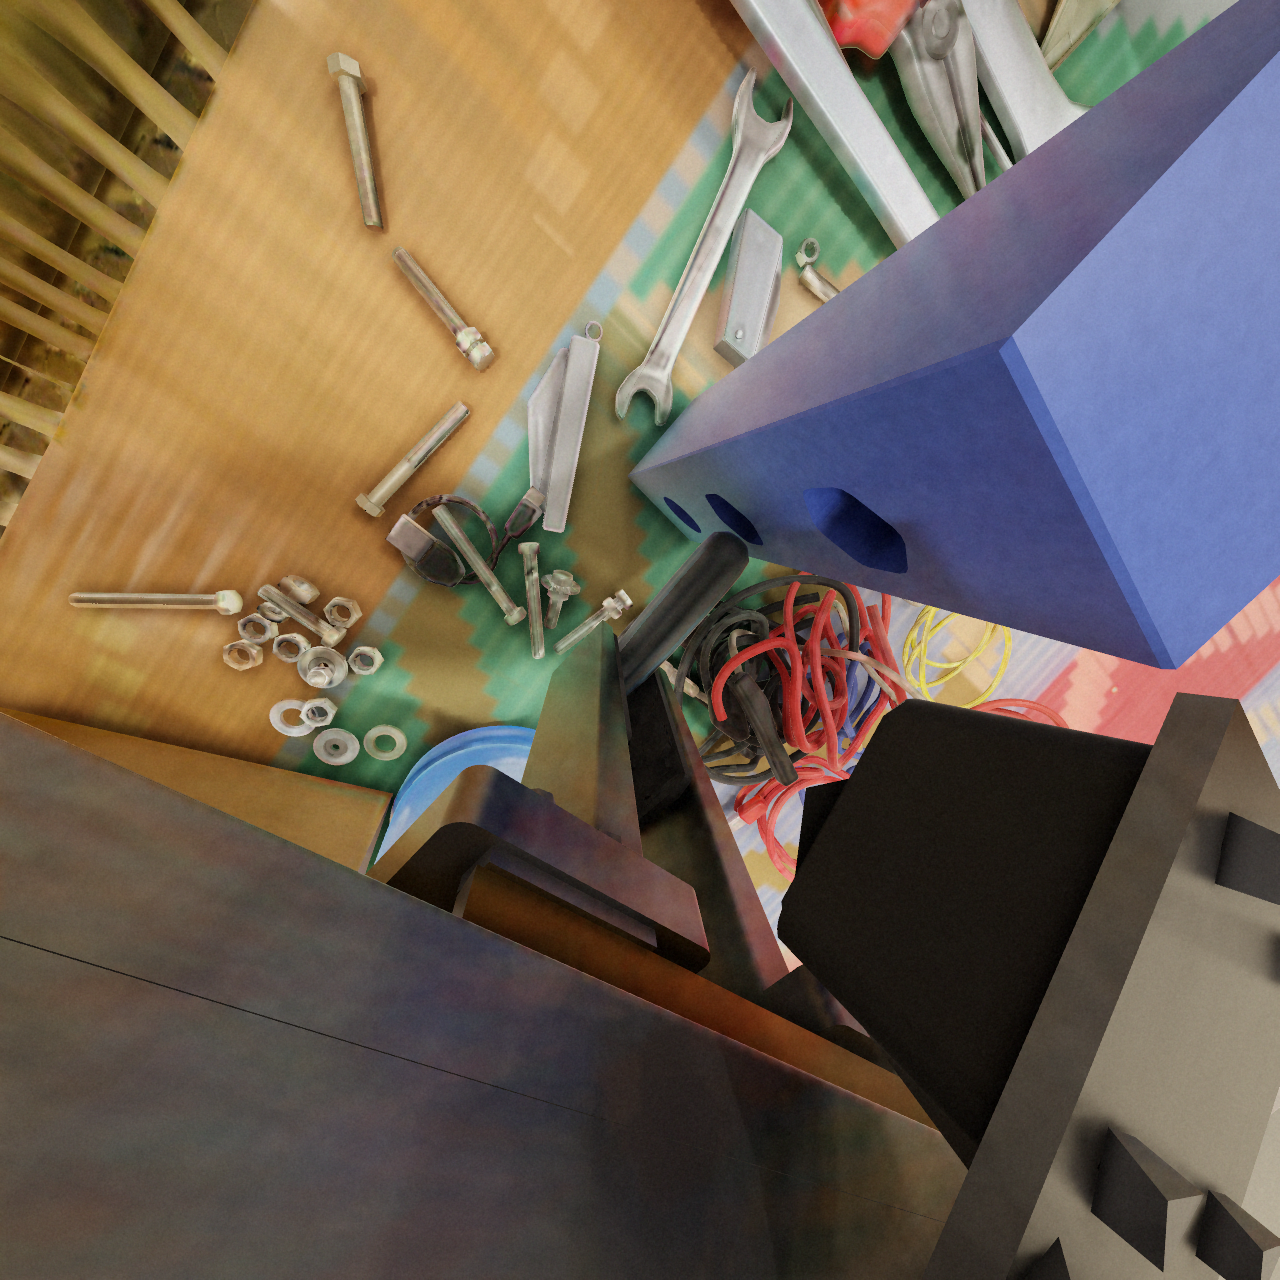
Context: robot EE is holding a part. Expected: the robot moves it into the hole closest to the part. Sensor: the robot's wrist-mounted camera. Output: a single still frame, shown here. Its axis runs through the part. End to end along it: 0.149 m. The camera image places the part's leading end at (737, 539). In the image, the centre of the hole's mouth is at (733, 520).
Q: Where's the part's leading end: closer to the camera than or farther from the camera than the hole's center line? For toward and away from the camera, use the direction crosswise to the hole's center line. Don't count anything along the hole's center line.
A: Farther
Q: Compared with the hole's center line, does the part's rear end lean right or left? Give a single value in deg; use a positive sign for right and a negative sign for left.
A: 2
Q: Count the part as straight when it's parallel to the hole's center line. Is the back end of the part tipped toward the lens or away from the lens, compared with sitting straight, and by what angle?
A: Toward the lens, 2°
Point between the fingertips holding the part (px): (609, 674)
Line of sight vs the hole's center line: 76°
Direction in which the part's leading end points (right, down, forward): [0.65, -0.76, -0.06]
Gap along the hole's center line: 2 mm
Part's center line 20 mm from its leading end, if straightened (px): (689, 592)
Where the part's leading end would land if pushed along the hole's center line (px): (743, 533)
